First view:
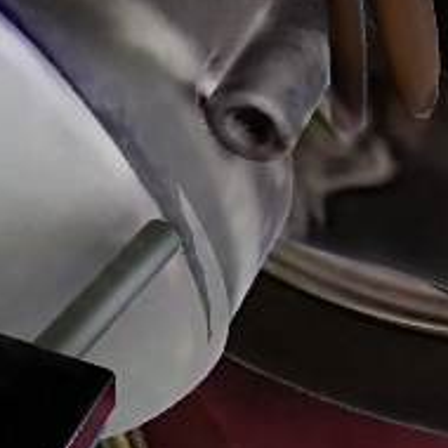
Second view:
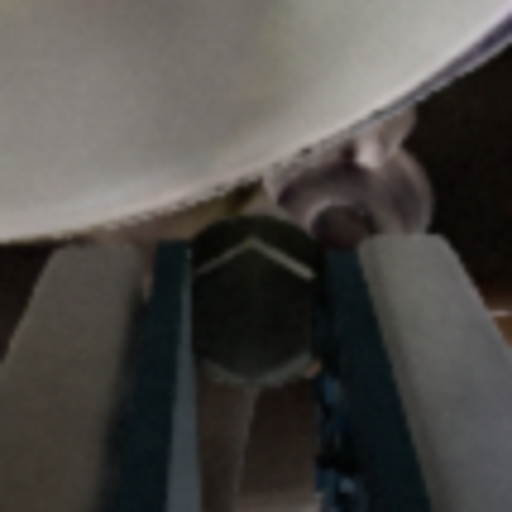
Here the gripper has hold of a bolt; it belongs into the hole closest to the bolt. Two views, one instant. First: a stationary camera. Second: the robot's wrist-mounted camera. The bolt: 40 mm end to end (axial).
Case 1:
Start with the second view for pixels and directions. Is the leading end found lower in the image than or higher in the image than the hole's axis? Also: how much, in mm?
Higher, 3.2 mm

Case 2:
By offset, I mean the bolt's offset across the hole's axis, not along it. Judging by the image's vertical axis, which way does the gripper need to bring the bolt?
Down

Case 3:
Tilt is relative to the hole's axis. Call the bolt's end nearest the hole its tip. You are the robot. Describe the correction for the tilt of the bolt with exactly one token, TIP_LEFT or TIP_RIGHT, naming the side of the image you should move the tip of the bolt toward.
TIP_RIGHT

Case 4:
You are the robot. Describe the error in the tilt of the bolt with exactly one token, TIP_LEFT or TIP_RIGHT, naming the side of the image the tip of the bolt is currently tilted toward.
TIP_LEFT

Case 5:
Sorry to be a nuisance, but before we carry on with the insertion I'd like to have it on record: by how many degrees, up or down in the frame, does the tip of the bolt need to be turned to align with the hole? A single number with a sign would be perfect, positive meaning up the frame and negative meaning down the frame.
+2°
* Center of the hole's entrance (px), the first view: (246, 128)
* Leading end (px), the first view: (164, 234)
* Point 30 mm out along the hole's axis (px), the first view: (151, 274)
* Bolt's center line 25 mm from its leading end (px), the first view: (62, 345)
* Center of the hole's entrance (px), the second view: (337, 233)
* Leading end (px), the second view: (265, 234)
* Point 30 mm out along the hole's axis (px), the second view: (283, 291)
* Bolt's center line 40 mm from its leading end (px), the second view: (251, 317)
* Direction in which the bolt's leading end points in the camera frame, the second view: [0.07, -0.33, 0.94]
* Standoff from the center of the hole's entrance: 20.8 mm
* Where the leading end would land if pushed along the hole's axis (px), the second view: (305, 202)
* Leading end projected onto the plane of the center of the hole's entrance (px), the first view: (228, 138)
